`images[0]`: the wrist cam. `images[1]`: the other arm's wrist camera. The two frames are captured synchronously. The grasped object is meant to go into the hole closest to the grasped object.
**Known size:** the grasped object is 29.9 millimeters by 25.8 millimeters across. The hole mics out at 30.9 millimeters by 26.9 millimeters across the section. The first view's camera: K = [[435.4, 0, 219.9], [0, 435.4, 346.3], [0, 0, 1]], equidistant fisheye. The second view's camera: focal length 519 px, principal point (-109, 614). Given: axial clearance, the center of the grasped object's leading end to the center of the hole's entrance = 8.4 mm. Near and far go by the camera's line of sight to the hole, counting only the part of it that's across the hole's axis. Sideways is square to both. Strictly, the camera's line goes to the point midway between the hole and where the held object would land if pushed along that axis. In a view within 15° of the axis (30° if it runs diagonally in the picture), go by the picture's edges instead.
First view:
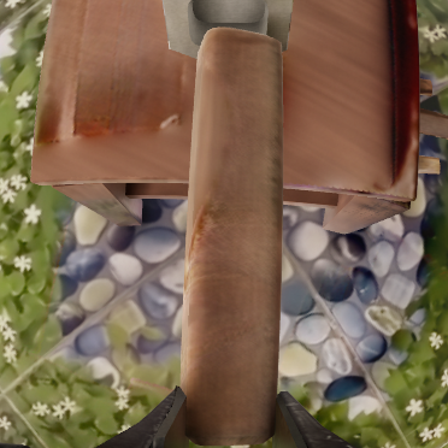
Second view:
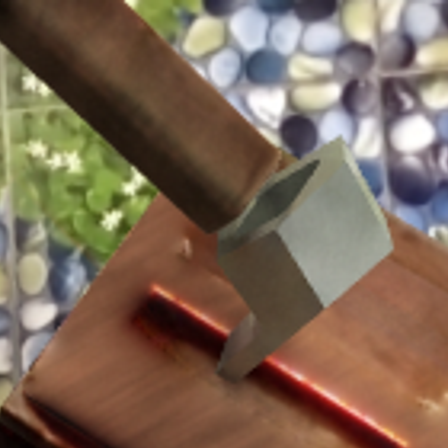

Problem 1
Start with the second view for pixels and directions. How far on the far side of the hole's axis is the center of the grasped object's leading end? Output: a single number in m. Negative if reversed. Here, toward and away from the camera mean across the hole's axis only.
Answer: 0.000

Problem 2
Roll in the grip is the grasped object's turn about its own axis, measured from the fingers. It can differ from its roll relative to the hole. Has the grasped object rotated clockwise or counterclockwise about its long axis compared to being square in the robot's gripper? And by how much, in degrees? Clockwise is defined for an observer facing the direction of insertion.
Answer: clockwise, 15.3 degrees

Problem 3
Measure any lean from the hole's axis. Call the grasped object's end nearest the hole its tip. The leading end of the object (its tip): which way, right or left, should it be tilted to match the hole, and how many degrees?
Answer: Left, 9.6°

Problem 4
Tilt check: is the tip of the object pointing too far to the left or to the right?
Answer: right

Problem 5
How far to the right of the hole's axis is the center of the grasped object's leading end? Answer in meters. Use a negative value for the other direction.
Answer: -0.007

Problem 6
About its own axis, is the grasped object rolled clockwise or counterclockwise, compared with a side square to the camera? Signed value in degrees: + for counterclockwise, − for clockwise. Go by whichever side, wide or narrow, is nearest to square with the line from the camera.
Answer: 32.2

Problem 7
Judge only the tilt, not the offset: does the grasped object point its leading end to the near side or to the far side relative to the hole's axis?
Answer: near side

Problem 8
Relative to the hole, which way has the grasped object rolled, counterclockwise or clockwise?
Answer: clockwise

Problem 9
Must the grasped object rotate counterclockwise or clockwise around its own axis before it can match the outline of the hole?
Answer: counterclockwise
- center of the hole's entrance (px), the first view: (227, 22)
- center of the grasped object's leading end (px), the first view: (238, 45)
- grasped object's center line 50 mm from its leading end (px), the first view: (235, 154)
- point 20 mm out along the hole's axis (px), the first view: (226, 51)
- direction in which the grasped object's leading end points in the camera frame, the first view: [0.03, -1.00, -0.01]
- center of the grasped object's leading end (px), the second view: (246, 200)
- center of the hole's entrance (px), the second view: (274, 200)
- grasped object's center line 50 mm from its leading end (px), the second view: (164, 122)
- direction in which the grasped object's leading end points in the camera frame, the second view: [0.81, 0.57, 0.14]
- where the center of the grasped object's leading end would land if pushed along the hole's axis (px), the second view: (256, 215)
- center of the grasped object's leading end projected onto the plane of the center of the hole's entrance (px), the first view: (238, 34)
